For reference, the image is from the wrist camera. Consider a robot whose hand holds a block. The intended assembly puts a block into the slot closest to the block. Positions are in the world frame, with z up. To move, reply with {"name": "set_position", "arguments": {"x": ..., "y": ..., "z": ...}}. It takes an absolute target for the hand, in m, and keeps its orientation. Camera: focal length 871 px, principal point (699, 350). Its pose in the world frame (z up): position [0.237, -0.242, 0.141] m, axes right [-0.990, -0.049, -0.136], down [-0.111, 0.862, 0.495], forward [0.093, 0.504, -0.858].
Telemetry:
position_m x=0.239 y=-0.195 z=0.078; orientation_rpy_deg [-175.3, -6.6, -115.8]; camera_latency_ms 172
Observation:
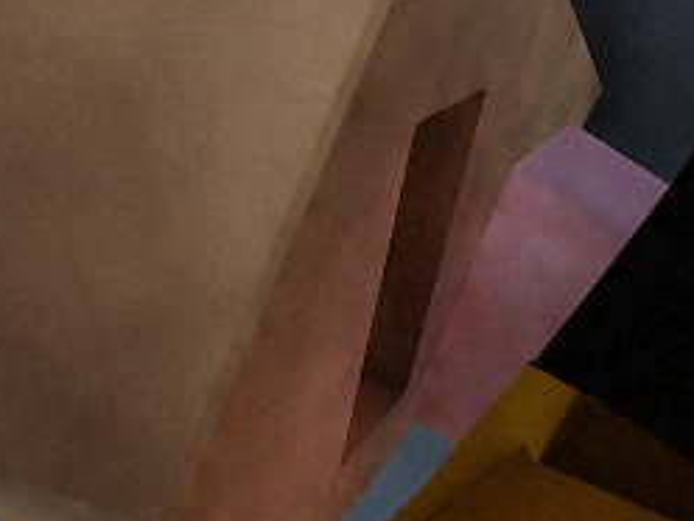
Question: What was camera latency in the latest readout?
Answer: 172 ms
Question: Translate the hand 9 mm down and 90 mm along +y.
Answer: {"name": "set_position", "arguments": {"x": 0.239, "y": -0.105, "z": 0.069}}
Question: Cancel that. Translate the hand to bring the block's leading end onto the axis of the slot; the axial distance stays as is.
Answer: {"name": "set_position", "arguments": {"x": 0.239, "y": -0.196, "z": 0.085}}
